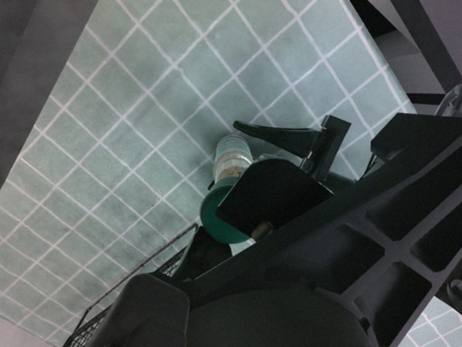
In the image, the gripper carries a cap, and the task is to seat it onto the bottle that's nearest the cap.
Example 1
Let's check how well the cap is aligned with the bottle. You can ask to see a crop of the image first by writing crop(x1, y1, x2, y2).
crop(180, 150, 290, 260)
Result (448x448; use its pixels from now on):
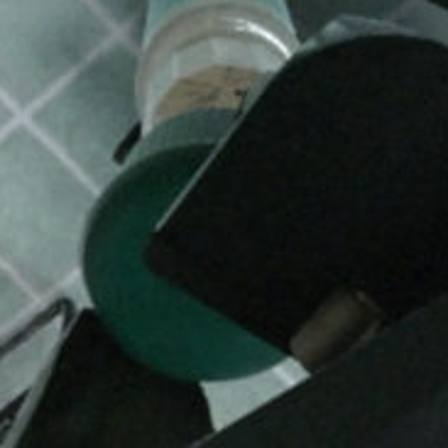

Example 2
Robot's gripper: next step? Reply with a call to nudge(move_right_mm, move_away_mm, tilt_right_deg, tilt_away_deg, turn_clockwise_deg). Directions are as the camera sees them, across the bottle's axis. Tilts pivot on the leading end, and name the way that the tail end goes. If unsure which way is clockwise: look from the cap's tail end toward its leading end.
nudge(2.1, -2.0, 4, 2, 0)

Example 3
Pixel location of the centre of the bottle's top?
(226, 140)

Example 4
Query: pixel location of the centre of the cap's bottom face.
(219, 203)

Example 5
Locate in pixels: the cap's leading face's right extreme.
(322, 198)

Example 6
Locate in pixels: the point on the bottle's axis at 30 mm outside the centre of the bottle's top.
(233, 217)

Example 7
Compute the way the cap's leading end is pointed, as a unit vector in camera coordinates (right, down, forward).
[0.05, -0.31, 0.95]

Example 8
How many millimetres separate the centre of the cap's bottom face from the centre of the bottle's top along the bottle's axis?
21.2 mm

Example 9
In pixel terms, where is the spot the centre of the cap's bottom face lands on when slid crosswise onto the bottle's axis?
(231, 191)

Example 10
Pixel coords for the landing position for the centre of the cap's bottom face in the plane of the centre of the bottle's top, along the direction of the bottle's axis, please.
(215, 151)
